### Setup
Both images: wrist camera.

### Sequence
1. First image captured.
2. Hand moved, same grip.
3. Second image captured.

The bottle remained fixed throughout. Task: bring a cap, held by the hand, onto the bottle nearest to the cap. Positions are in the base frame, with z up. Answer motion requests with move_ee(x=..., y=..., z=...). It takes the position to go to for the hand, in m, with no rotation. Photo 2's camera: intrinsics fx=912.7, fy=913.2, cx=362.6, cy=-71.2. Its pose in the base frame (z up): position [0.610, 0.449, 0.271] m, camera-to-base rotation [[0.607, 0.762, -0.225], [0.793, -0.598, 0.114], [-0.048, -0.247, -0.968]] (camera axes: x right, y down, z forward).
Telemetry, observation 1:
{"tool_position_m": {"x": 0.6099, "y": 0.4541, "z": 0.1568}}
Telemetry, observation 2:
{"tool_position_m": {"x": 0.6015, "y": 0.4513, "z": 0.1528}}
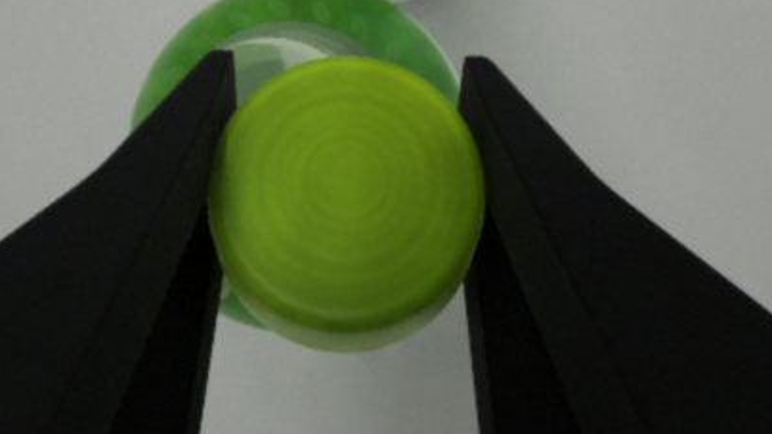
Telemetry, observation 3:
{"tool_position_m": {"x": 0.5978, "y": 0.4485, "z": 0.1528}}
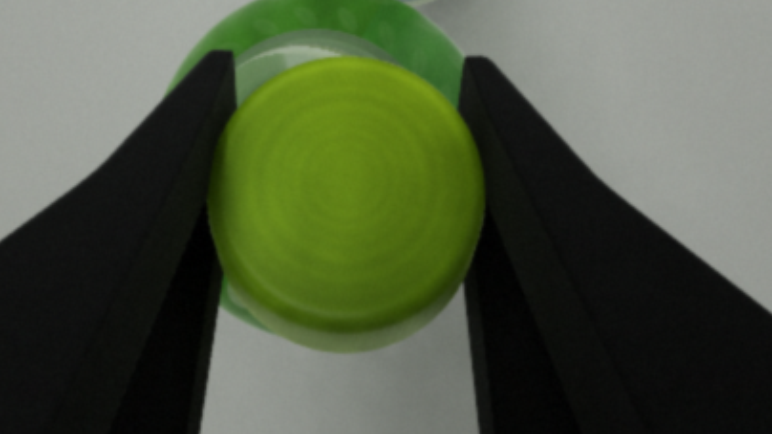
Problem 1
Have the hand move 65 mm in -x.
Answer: move_ee(x=0.5328, y=0.4485, z=0.1528)

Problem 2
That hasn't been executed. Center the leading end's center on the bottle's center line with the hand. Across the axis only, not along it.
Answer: move_ee(x=0.5872, y=0.4459, z=0.1528)

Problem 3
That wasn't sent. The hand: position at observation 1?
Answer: {"x": 0.6099, "y": 0.4541, "z": 0.1568}
